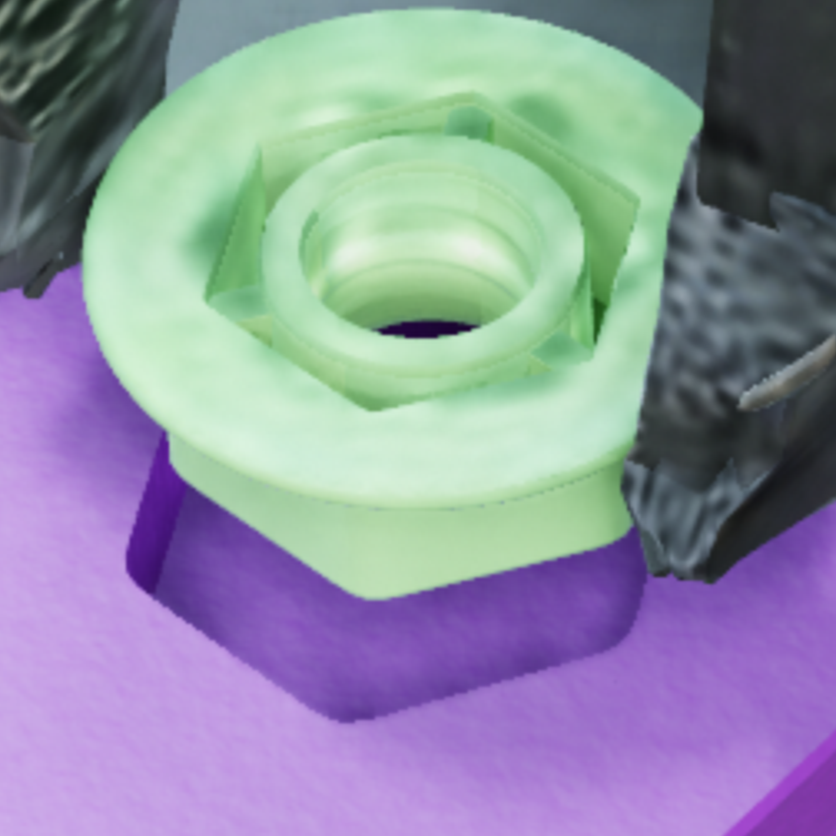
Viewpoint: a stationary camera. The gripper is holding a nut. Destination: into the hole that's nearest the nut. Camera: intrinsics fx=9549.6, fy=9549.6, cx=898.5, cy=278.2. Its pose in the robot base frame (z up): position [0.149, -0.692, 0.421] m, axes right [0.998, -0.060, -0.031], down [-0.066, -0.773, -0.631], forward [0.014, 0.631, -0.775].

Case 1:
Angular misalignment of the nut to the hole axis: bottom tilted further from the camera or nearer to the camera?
nearer
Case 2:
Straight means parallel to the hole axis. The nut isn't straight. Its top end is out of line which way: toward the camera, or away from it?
away
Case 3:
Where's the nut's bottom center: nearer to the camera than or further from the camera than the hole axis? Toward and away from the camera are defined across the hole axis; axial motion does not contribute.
further
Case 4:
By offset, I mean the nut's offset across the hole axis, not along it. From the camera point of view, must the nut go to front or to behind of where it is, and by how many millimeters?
To front, 2.5 mm
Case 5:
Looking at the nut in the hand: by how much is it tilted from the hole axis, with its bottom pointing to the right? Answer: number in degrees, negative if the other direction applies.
-3
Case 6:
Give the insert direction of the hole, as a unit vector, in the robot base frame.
[0.00, 0.00, -1.00]
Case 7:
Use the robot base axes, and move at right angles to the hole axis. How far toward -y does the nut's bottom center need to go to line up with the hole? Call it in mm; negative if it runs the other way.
2.6
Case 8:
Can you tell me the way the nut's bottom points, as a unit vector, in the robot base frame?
[-0.05, -0.08, -1.00]
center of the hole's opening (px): [406, 492]
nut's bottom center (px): [428, 413]
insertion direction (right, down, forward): [0.03, 0.63, 0.78]
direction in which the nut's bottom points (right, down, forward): [-0.01, 0.69, 0.72]
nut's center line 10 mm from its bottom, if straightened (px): [415, 291]
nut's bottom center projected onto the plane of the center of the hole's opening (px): [433, 451]
